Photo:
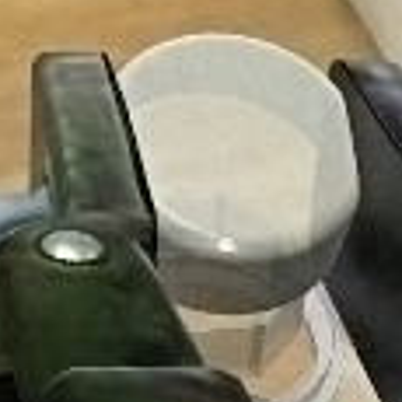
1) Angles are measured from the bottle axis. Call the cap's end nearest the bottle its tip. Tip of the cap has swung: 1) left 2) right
1
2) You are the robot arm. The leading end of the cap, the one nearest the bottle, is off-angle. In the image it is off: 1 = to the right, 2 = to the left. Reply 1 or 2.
2
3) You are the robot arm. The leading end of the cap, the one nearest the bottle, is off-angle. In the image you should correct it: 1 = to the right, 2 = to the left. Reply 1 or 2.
1
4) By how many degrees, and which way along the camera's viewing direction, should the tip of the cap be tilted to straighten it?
12° toward the camera
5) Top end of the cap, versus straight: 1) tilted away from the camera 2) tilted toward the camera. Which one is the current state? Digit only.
2
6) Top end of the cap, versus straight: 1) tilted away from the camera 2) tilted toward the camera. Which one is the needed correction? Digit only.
1
